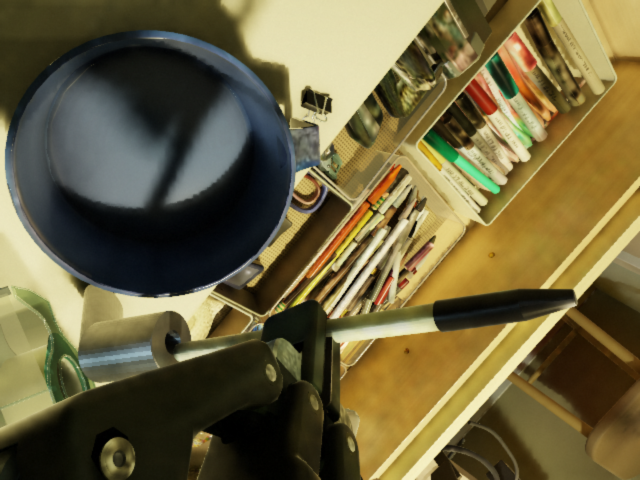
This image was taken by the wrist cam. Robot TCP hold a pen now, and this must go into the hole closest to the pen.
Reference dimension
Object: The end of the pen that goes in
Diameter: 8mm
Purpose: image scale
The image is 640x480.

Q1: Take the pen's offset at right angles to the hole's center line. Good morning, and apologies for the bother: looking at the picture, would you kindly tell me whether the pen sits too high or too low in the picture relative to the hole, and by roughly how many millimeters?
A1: Too low, by 4.7 mm
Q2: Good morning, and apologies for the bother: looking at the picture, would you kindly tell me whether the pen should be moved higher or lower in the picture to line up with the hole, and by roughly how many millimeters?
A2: Higher, by 4.7 mm
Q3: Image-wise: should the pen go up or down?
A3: Up
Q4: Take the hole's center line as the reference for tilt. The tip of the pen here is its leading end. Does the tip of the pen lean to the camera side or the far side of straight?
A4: It leans to the far side, by 16.8°.
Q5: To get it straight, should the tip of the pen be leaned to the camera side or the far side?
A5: Lean it 16.8° to the camera side.
